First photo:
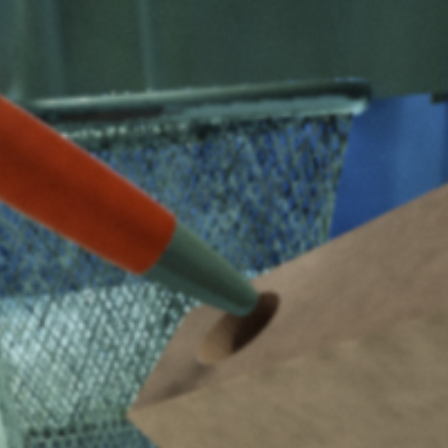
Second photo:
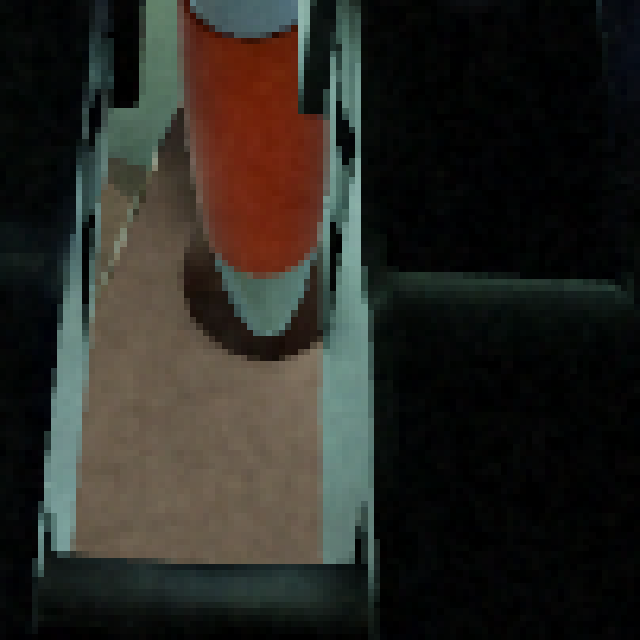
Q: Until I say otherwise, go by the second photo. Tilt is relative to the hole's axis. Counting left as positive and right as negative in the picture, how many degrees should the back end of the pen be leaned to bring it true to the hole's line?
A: -11.7°

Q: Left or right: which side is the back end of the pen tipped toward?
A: Left

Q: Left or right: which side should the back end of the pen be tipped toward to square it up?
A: Right

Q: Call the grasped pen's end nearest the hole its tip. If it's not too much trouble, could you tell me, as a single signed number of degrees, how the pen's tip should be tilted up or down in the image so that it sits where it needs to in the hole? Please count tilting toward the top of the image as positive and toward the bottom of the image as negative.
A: +9.1°

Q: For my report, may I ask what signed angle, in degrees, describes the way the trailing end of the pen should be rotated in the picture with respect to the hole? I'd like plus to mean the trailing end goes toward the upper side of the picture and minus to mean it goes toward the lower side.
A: -9.1°

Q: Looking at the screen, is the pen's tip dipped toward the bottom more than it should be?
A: Yes

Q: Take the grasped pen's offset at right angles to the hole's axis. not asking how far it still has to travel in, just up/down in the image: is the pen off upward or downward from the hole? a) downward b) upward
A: a
